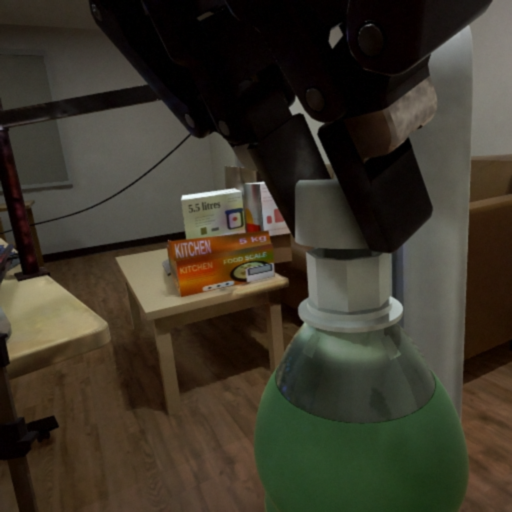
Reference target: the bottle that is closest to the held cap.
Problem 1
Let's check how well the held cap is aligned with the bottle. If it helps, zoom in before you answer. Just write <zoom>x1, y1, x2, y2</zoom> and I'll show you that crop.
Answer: <zoom>230, 130, 410, 310</zoom>
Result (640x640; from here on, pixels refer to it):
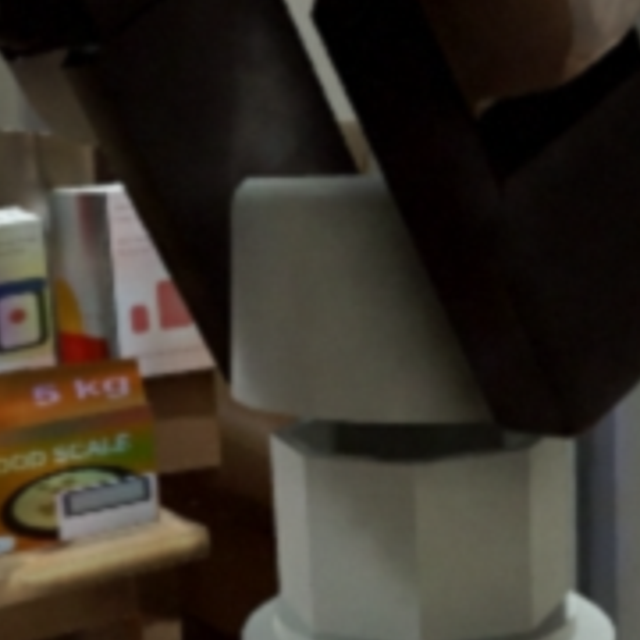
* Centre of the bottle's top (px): (414, 425)
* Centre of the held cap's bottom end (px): (402, 394)
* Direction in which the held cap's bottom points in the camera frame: [0.02, 0.98, 0.19]
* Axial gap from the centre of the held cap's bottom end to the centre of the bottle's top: 2.0 mm
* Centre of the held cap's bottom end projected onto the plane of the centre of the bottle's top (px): (403, 416)
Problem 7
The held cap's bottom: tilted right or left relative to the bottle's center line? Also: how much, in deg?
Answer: Left, 3°
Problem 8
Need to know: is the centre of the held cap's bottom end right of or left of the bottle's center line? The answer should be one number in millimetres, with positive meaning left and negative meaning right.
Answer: +0.9
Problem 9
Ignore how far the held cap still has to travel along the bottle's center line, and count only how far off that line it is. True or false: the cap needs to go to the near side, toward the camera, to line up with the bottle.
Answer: True
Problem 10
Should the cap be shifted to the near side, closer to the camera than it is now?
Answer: Yes
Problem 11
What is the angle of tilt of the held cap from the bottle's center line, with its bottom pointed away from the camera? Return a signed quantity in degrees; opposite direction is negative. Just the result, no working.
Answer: -4
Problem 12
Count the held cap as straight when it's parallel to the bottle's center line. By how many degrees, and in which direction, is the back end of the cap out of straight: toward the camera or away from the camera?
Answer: 4°, away from the camera
